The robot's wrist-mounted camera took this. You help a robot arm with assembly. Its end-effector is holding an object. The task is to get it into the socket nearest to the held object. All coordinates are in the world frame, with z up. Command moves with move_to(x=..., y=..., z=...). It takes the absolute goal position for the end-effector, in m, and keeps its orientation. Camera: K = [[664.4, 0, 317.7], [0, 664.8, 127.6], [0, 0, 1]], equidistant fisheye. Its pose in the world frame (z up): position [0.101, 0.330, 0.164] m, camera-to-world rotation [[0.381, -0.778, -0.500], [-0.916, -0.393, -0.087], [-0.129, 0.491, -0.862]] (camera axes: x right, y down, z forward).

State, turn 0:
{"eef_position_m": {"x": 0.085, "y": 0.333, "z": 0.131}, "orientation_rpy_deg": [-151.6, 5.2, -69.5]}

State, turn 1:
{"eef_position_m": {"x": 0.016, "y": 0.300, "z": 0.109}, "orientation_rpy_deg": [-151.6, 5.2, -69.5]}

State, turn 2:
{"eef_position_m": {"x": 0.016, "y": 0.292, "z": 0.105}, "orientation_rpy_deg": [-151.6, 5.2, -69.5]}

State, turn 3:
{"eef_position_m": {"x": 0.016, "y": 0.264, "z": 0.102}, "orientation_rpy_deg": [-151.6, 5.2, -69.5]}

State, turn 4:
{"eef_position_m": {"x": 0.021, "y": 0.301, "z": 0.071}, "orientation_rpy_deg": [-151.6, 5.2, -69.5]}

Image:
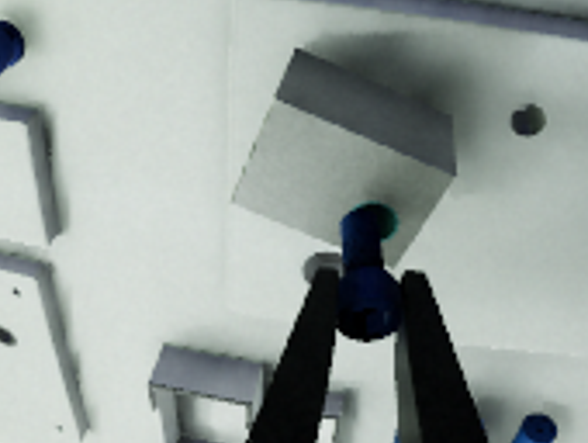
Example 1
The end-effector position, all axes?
{"x": 0.021, "y": 0.301, "z": 0.071}
